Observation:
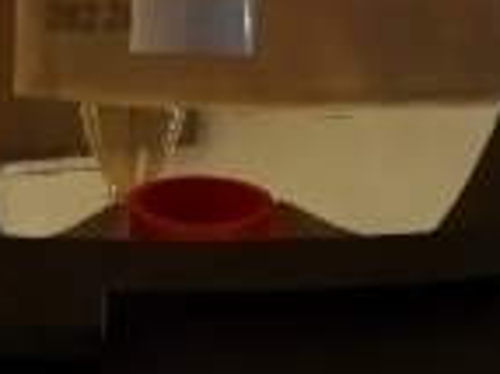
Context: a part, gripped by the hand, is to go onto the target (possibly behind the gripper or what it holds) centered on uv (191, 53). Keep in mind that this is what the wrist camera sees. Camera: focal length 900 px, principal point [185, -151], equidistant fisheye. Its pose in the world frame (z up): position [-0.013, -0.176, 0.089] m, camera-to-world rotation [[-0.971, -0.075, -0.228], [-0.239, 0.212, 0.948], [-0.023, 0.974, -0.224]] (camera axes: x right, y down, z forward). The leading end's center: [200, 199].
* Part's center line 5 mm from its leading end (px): [199, 224]
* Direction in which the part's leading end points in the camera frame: [0.02, -1.00, 0.02]
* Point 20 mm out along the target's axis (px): [189, 163]
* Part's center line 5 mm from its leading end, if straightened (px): [199, 226]
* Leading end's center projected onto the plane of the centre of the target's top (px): [203, 53]
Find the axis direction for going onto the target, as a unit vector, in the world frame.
[0.00, 0.00, -1.00]
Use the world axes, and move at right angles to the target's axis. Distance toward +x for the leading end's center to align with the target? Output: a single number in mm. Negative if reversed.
2.3
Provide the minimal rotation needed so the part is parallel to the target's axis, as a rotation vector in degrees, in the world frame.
[12, 3, 0]
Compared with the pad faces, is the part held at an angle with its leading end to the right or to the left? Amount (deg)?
1 deg right
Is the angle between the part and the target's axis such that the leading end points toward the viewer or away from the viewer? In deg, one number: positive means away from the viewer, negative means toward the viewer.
-12
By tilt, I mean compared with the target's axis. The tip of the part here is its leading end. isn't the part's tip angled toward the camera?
yes
